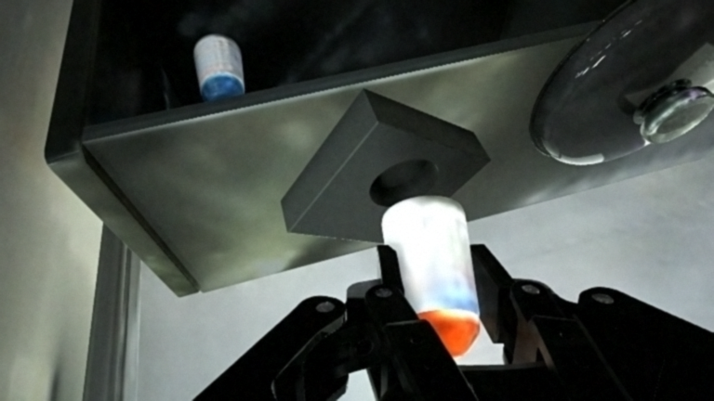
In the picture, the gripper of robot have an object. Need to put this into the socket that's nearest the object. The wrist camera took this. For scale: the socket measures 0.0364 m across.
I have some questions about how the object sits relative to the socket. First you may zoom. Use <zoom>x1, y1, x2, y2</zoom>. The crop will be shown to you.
<zoom>260, 20, 570, 330</zoom>
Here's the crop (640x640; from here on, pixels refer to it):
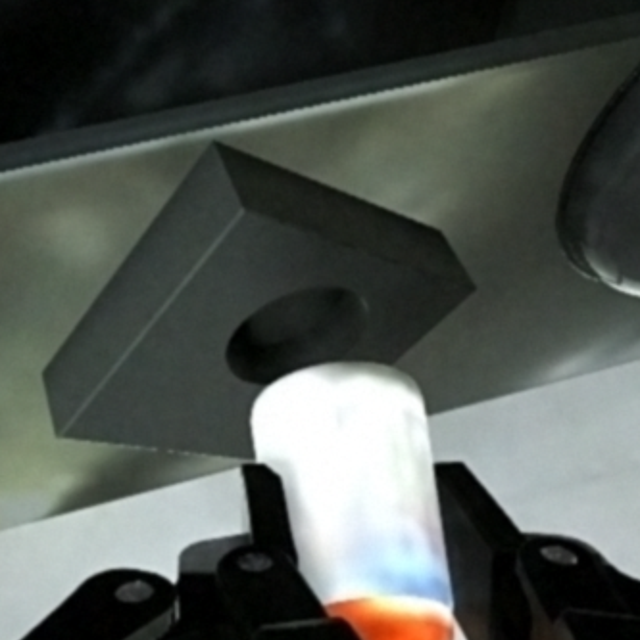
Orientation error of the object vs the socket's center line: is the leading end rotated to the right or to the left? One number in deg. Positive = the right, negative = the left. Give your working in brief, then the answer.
Leading end at (335, 406)
30 mm back along its center line: (355, 542)
If it were straight, that would be at (392, 534)
The difference has a component of 37.3 px to the left
At about 5.35 px/mm, that's 37.3 / 5.35 = 7.0 mm
Its tail end leans asin(7.0 / 30) = 13° that way, so its leading end points to the right
=> +13
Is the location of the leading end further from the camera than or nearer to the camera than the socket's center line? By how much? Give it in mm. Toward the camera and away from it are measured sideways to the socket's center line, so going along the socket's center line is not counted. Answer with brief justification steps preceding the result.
Leading end at (335, 406), socket at (297, 338)
Gap along the axis ≈ 29.4 mm
Pushed straight in, it lands at (288, 302)
Its miss has a component of 37.0 px nearer to the camera
Scale that way ≈ 2.44 px/mm
Offset = 37.0 / 2.44 = 15.2 mm
=> nearer, 15.2 mm
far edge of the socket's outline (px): (313, 374)
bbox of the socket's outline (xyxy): [225, 286, 368, 384]
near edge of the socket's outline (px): (278, 297)
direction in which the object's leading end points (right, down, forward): [-0.04, -0.84, 0.55]
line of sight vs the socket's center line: 56 deg
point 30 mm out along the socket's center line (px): (343, 441)
